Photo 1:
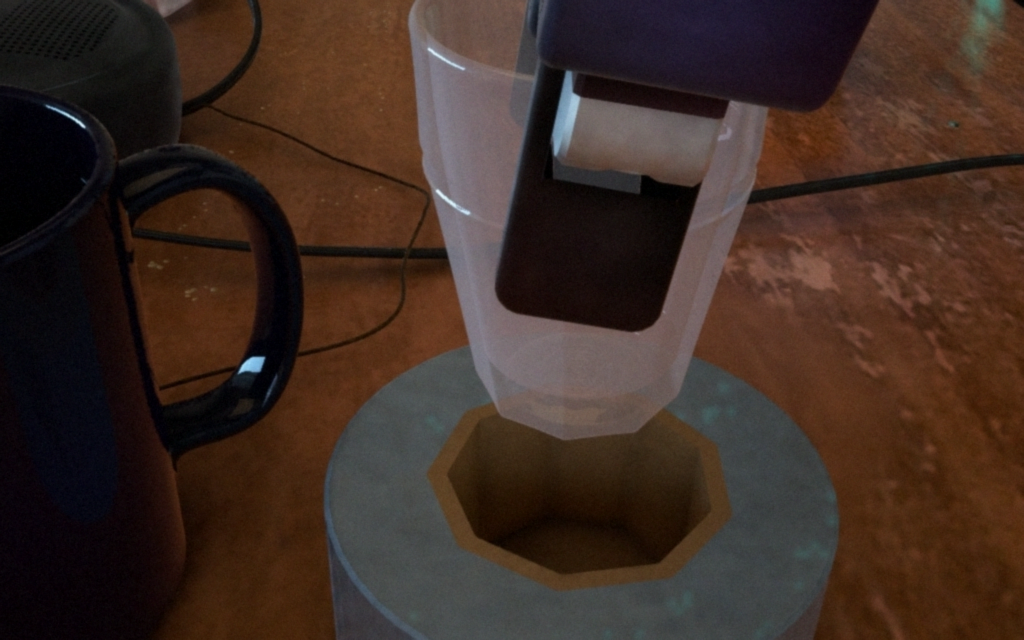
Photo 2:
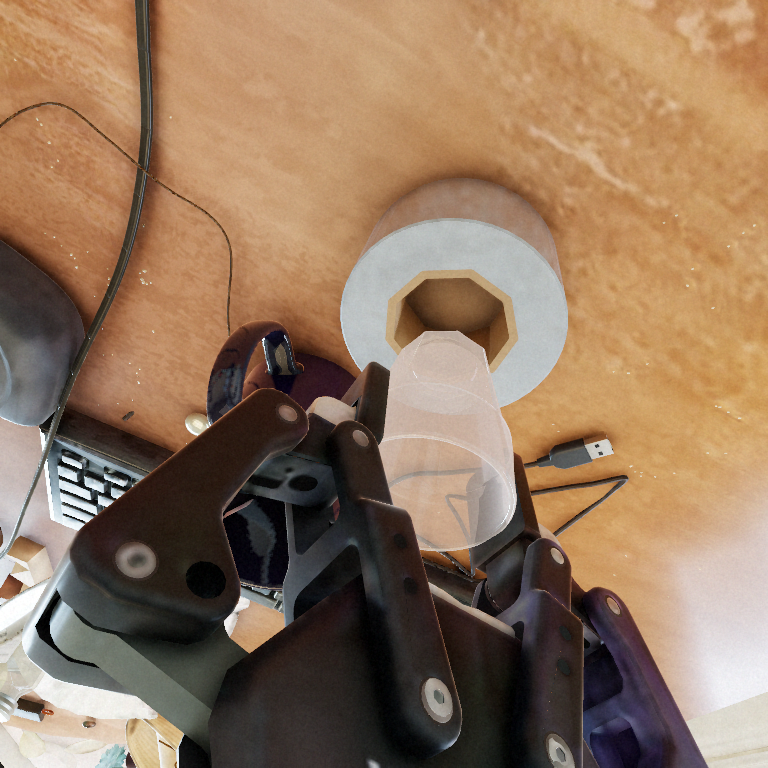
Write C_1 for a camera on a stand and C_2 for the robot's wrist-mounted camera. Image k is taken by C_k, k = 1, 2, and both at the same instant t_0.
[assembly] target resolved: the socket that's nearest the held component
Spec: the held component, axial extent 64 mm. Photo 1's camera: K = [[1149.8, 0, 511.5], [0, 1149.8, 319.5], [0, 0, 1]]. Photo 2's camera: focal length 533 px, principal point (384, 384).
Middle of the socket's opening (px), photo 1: (580, 476)
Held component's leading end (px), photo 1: (578, 376)
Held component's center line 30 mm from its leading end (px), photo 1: (585, 223)
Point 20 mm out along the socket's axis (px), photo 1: (586, 389)
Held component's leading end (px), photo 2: (444, 365)
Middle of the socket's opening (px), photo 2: (449, 329)
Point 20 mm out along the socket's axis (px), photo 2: (445, 356)
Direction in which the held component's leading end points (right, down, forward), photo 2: [0.17, -0.62, 0.77]
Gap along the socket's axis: 23.3 mm
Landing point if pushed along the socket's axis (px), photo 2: (449, 333)
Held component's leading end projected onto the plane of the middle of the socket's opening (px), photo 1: (571, 479)
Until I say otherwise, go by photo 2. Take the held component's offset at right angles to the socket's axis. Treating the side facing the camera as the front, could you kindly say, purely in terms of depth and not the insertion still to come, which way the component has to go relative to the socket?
Toward the front
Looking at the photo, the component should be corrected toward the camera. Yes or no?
Yes
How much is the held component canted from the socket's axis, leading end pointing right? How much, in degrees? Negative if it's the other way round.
0
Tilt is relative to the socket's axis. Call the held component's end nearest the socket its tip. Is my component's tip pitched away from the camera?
No.
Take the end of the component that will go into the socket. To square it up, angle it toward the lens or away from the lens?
Away from the lens
